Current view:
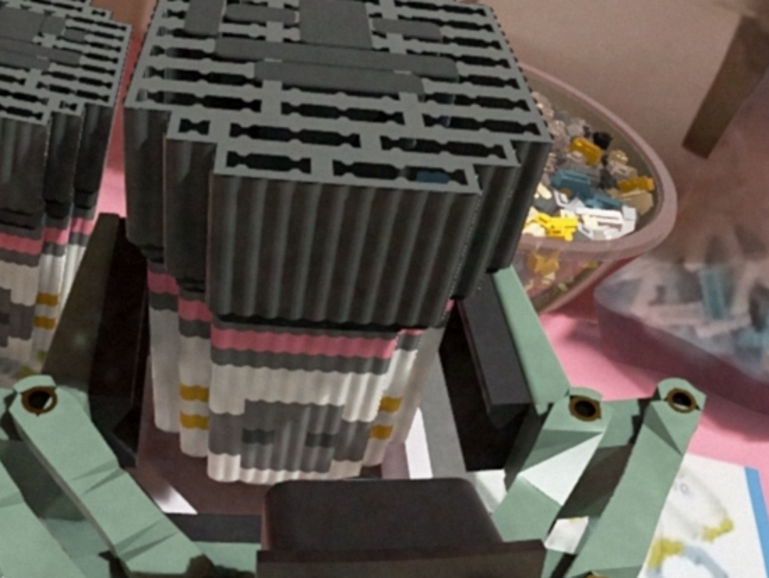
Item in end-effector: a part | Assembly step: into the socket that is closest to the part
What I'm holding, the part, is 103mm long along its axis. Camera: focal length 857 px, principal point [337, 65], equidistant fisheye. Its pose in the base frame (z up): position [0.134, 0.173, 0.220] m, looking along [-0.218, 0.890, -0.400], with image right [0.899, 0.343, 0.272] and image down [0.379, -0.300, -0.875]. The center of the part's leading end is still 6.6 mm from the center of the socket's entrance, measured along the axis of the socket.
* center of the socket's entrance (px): [281, 436]
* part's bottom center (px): [281, 401]
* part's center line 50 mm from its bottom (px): [302, 250]
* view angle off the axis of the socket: 42 deg
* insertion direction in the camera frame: [-0.27, 0.88, 0.40]
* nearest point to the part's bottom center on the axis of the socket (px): [288, 419]
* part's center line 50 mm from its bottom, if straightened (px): [337, 247]
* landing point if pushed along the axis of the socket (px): [275, 417]

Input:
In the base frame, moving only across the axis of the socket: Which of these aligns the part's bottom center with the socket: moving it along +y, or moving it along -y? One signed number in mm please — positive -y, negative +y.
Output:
4.8

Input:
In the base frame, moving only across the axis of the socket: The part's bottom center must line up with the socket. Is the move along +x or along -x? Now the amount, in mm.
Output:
+x, 3.8 mm

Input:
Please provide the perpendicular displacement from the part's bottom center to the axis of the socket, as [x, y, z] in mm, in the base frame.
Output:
[3.8, -4.8, 0.0]

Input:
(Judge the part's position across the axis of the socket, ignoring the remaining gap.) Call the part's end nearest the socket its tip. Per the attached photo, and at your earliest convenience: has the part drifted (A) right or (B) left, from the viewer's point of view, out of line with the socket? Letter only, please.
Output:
B

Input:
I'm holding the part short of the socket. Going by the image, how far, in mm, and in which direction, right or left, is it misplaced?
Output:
3.0 mm, left

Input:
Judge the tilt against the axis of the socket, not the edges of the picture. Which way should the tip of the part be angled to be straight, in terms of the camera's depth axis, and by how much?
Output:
Toward the camera, 5°

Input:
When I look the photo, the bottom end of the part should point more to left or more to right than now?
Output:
left

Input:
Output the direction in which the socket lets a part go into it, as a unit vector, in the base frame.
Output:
[0.00, 0.00, -1.00]

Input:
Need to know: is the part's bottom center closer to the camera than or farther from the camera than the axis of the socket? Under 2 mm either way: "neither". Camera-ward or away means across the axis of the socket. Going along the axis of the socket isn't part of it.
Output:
farther

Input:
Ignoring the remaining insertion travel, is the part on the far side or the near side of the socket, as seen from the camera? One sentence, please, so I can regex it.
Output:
It is on the far side.
